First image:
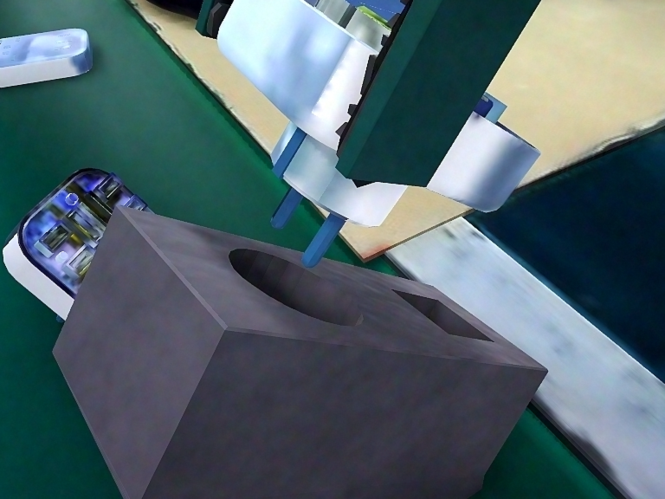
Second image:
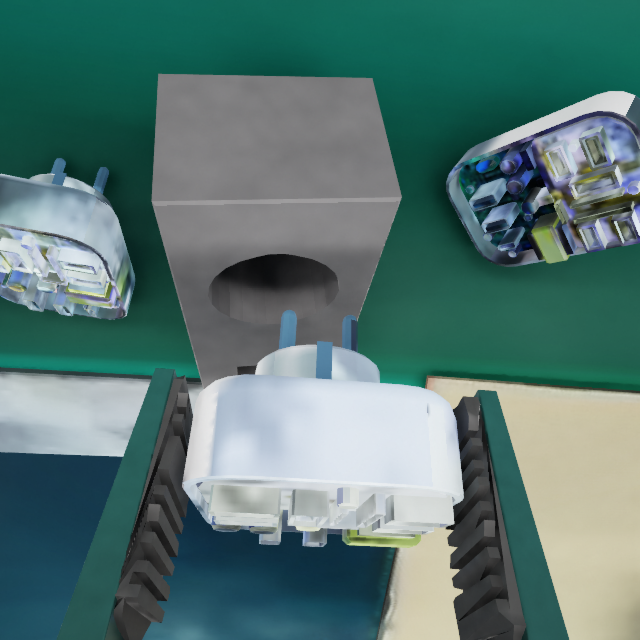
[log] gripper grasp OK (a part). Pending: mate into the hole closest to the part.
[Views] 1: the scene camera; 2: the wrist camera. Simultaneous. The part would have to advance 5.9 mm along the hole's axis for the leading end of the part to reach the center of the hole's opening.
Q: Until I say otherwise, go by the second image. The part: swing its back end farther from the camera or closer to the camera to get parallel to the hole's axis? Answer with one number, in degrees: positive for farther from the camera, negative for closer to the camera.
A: +1
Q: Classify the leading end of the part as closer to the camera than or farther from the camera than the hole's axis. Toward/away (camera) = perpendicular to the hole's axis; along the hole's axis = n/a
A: Farther
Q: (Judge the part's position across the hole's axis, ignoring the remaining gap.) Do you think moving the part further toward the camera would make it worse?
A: No
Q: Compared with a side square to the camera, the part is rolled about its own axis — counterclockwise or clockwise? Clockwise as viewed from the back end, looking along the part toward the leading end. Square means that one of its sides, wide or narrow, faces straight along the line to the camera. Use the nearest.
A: Clockwise
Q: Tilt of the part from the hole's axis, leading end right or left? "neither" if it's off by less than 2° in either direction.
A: Right
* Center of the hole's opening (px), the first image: x=297, y=285
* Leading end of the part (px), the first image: x=290, y=245
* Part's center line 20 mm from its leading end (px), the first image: x=326, y=188
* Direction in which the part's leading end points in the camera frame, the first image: [-0.53, 0.79, 0.31]
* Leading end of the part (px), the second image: x=320, y=313
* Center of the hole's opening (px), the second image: x=274, y=293
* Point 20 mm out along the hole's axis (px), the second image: x=279, y=352
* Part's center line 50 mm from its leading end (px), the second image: x=313, y=478
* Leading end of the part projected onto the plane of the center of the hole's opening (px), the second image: x=317, y=297
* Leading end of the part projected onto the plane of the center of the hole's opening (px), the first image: x=281, y=263
